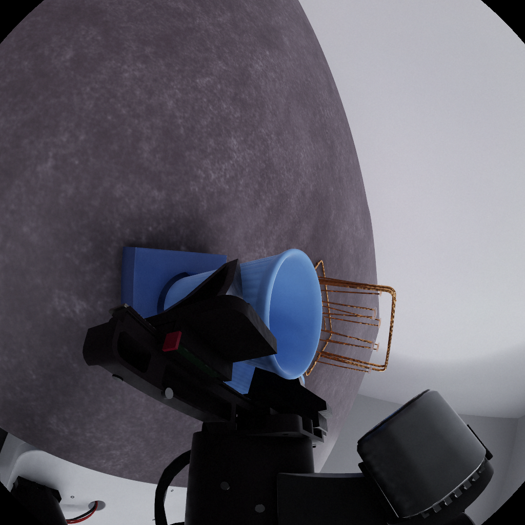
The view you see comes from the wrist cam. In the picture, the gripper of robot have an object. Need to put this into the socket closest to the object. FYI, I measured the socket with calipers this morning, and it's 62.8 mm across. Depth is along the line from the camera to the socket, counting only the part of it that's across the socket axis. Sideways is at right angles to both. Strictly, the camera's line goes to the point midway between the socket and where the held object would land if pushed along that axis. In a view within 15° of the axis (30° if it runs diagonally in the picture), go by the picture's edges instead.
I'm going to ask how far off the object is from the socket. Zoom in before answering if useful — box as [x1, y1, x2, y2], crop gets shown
[100, 150, 360, 410]
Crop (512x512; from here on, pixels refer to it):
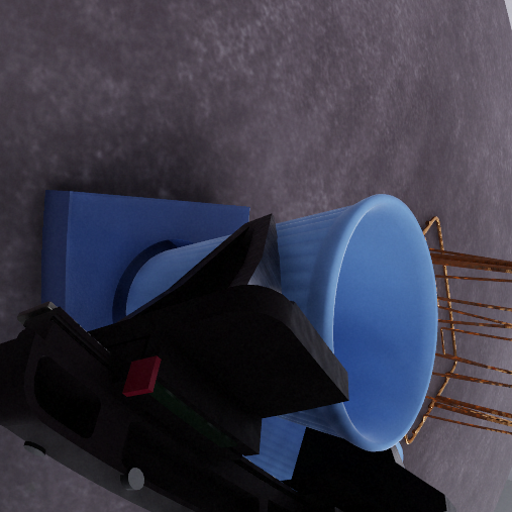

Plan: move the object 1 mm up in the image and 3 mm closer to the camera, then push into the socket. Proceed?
Not yet. That move goes the wrong way. Tilt the object's back end 10° down in the image, pivoting on its leading end. Shift the object 1 mm up in the image and 3 mm farther from the camera. Then push it straight in.
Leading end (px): [175, 311]
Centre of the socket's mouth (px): [173, 307]
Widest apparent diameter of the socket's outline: 136 px
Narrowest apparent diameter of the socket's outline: 110 px
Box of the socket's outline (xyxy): [112, 239, 225, 373]
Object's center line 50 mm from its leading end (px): [261, 317]
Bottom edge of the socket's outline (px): [150, 371]
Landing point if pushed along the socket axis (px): [168, 308]
